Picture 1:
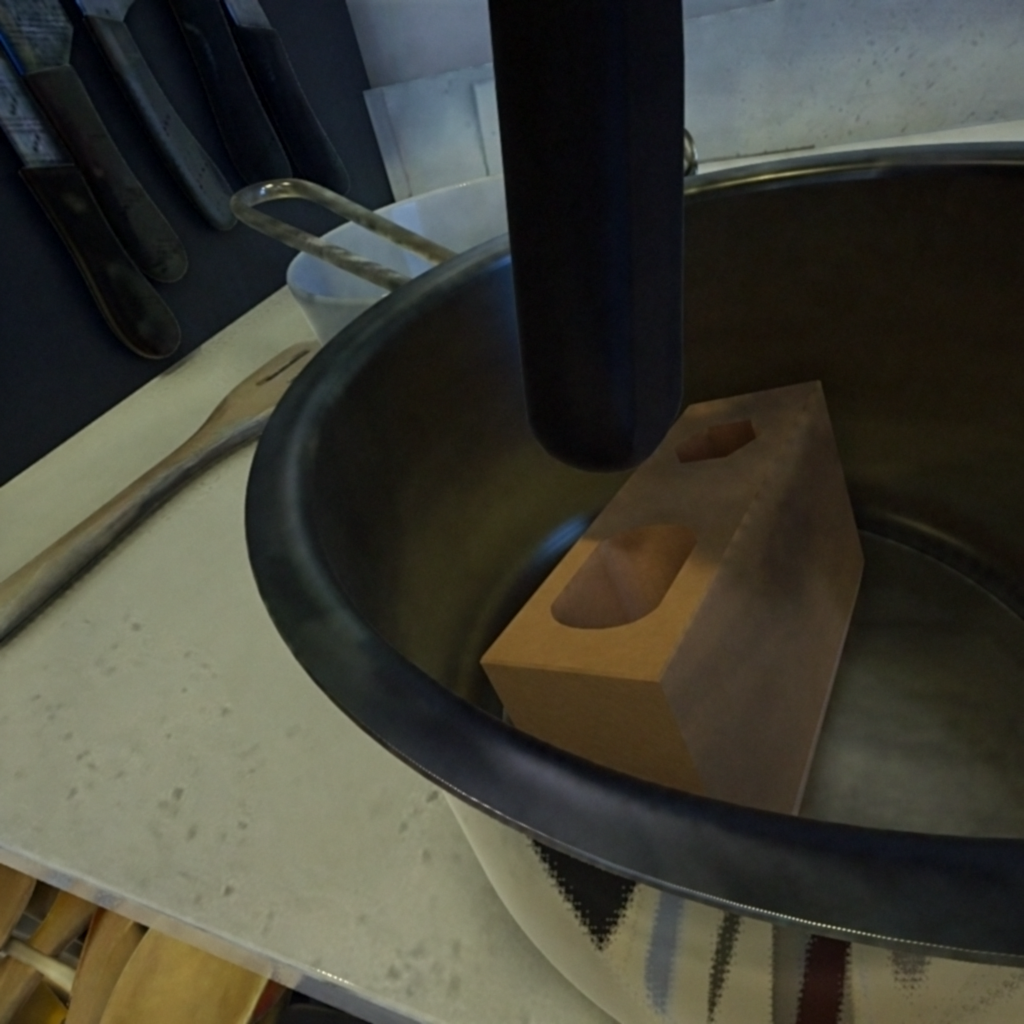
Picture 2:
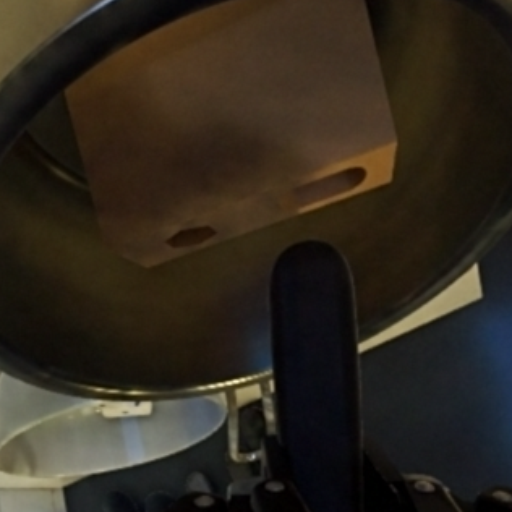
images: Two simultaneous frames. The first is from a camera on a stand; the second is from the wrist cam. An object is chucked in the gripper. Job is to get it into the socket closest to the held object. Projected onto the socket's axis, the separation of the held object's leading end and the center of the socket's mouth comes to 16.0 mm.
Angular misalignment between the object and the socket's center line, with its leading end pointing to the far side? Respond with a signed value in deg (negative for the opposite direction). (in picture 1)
2
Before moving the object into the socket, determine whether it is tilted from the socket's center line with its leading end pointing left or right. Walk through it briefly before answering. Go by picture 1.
Leading end at (609, 468)
50 mm back along its center line: (588, 151)
If it were straight, that would be at (496, 180)
The difference has a component of 96.2 px right
At about 6.89 px/mm, that's 96.2 / 6.89 = 14.0 mm
Its back end leans asin(14.0 / 50) = 16° that way, so its leading end points left
Answer: Left
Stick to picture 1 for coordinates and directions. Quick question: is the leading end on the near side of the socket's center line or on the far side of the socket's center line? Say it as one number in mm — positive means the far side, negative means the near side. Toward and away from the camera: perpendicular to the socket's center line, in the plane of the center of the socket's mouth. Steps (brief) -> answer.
Picture 1: leading end at (609, 468), socket at (624, 572)
Picture 2: leading end at (307, 244), socket at (322, 189)
Let g be the gap along the axis, d the offset away from picture 1's camera, and s the offset to the right in picture 1
s ≈ 4.4 mm
In picture 1 it looks 18.1 mm out along the axis: 0.87 g + 0.5 d - 0.01 s = 18.1
In picture 2 it looks -9.6 mm across the axis (right is positive): -0.81 d - 0.58 s = -9.6
Solving: g = 15.9 mm, d = 8.7 mm
Answer: 8.7
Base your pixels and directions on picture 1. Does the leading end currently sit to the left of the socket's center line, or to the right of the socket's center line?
Right
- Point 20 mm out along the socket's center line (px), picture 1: (584, 474)
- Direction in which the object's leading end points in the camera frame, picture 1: [0.12, 0.90, 0.41]
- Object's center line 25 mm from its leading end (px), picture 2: (311, 311)
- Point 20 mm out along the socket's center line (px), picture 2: (336, 246)
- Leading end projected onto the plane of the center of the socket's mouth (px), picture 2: (296, 200)
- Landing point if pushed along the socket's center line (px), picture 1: (638, 542)
